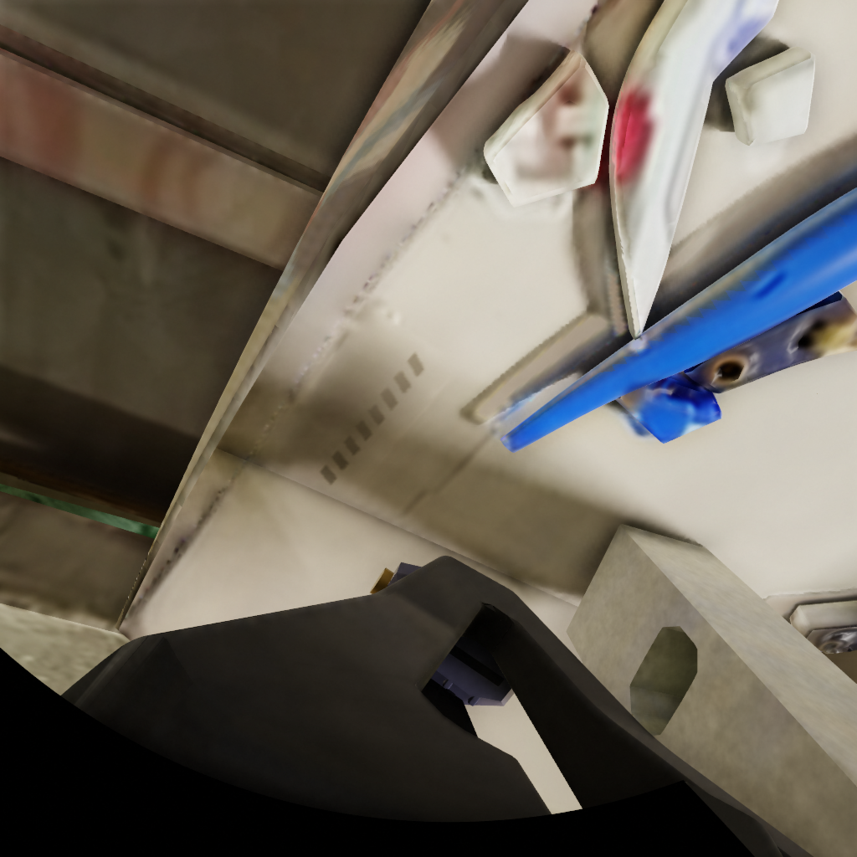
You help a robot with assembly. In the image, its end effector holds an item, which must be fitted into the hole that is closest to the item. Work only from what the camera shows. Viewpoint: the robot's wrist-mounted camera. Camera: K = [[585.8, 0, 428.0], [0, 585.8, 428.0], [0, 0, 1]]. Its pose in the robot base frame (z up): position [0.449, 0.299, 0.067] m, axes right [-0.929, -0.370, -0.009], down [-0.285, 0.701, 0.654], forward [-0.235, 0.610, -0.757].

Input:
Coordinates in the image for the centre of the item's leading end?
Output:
(521, 677)

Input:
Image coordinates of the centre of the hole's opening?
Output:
(661, 679)

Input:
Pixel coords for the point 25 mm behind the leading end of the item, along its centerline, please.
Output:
(395, 592)

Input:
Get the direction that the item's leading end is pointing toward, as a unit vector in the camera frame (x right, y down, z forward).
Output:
[0.83, 0.56, -0.01]

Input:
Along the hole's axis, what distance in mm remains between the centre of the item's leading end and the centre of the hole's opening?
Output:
27.6 mm

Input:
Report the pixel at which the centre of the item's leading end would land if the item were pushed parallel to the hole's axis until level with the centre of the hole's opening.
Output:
(660, 706)

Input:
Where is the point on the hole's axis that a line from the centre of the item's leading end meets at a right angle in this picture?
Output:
(524, 649)

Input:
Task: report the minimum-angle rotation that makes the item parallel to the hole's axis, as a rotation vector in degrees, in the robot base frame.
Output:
[0, -21, 5]

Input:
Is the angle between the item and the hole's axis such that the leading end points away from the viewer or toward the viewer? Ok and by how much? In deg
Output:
toward, 7°

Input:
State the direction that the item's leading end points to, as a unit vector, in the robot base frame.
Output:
[-0.93, 0.08, 0.36]

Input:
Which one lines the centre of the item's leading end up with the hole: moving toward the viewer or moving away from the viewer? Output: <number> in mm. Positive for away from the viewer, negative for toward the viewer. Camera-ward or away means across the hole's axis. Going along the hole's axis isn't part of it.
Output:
+0.2

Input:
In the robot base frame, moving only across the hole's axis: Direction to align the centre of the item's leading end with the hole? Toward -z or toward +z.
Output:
-z

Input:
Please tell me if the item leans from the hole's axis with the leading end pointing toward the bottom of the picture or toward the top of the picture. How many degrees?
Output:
down, 21°

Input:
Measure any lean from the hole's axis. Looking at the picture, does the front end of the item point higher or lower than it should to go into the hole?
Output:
lower
